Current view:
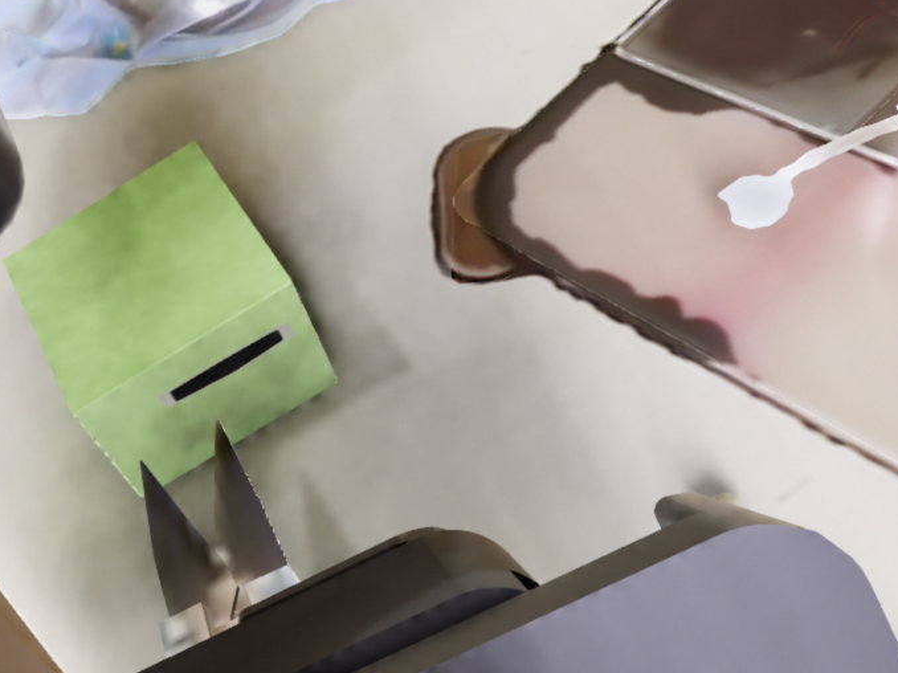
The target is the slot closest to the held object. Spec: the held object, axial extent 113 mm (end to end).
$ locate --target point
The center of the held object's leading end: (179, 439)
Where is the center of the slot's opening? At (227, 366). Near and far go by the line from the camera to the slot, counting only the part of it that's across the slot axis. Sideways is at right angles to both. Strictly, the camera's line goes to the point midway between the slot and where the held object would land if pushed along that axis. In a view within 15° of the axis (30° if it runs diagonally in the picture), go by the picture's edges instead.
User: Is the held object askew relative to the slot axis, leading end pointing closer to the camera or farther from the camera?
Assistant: Farther

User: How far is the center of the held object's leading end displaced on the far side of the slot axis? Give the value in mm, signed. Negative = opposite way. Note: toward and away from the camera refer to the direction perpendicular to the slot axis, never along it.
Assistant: 1.2

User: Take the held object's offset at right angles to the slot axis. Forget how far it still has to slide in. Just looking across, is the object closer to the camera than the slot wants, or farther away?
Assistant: farther away

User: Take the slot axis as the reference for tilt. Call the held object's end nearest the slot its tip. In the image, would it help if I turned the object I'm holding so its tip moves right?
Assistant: No

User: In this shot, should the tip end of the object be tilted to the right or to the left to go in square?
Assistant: It should be tilted to the left.

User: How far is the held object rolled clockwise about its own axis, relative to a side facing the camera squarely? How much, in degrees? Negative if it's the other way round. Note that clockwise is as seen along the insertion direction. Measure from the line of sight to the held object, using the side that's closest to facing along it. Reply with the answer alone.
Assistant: -12

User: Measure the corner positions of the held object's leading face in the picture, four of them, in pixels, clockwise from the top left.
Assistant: (138, 457), (217, 417), (220, 421), (141, 461)

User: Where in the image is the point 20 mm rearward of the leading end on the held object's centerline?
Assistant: (204, 515)

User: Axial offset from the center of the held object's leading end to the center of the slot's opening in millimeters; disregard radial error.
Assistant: 8.9 mm

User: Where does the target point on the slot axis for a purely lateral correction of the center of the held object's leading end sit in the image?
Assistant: (245, 397)

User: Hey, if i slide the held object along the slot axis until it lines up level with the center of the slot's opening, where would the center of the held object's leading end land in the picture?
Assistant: (162, 408)
